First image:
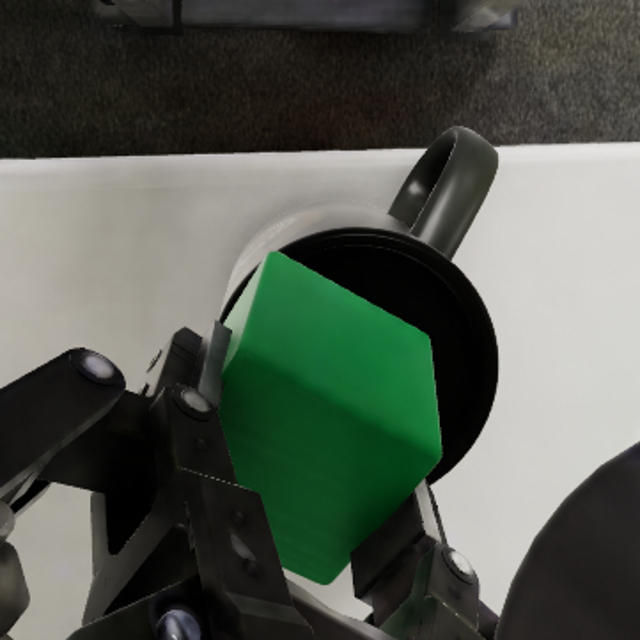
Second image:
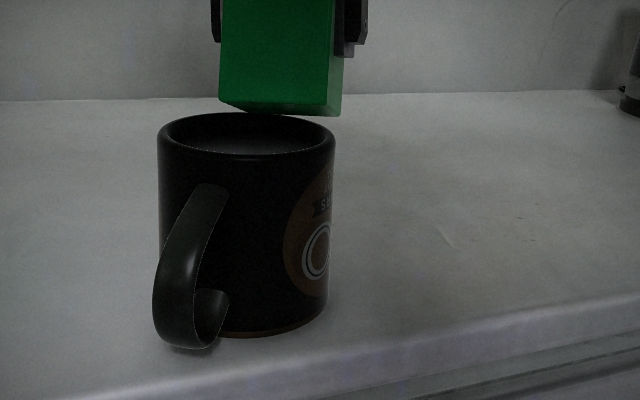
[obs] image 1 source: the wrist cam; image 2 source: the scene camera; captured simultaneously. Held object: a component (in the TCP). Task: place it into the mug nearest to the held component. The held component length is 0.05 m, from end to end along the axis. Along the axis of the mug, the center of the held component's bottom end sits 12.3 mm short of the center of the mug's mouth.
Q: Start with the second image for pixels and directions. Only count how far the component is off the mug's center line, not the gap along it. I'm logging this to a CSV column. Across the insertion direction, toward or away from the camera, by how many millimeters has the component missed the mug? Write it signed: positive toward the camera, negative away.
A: 5.1
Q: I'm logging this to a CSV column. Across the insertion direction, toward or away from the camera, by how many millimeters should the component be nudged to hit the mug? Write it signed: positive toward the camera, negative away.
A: -5.1
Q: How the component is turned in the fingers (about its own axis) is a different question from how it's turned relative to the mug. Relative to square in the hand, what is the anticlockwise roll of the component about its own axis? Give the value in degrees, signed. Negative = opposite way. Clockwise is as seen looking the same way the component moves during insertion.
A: 6
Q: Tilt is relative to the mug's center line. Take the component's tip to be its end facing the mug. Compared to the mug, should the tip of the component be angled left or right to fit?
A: Right.
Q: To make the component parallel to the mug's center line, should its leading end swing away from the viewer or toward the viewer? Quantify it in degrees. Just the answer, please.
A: away, 19 degrees
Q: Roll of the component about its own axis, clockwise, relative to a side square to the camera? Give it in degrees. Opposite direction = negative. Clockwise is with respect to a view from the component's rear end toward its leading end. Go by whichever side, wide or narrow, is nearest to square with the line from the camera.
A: 14
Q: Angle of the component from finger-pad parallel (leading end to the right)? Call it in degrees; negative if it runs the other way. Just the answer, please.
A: 0
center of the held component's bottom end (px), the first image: (307, 357)
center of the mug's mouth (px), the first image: (356, 375)
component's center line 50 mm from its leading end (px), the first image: (287, 484)
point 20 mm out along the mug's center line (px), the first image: (363, 397)
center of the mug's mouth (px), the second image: (247, 130)
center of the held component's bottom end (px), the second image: (283, 109)
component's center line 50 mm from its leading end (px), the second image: (289, 4)
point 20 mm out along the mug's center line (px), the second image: (248, 90)
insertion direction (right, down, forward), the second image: [-0.06, 0.93, 0.36]
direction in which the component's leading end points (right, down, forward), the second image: [-0.06, 1.00, 0.04]
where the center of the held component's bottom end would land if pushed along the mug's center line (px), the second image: (282, 134)
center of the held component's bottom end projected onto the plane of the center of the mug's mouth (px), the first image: (306, 345)
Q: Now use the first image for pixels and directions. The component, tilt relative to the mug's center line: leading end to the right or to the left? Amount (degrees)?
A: right, 10 degrees
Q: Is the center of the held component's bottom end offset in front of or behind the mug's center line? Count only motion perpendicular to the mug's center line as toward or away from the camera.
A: in front
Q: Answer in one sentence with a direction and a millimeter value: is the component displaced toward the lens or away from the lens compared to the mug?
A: It is displaced 12.1 mm toward the lens.
